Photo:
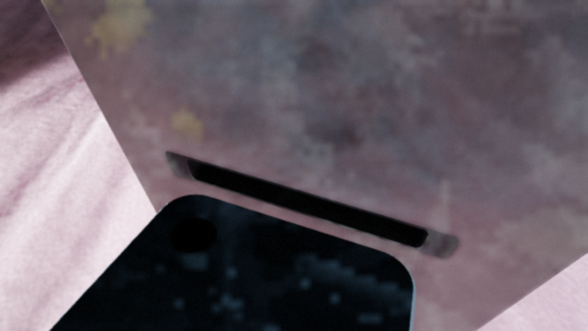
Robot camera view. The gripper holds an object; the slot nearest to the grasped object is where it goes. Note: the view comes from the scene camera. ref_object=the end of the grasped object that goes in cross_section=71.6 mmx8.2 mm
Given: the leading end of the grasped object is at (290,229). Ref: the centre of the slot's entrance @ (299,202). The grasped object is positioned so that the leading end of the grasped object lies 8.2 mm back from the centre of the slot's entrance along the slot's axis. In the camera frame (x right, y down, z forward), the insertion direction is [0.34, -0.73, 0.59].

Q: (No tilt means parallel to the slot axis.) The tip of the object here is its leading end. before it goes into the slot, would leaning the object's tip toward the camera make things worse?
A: no

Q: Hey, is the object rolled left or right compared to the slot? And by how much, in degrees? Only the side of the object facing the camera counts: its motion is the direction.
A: 0°

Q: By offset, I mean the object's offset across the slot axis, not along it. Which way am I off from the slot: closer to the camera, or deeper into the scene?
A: Deeper into the scene.

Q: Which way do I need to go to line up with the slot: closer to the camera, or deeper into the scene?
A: Closer to the camera.
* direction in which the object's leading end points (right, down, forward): [0.32, -0.56, 0.76]
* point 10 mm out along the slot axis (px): (287,230)
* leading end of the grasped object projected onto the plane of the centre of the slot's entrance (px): (299,206)
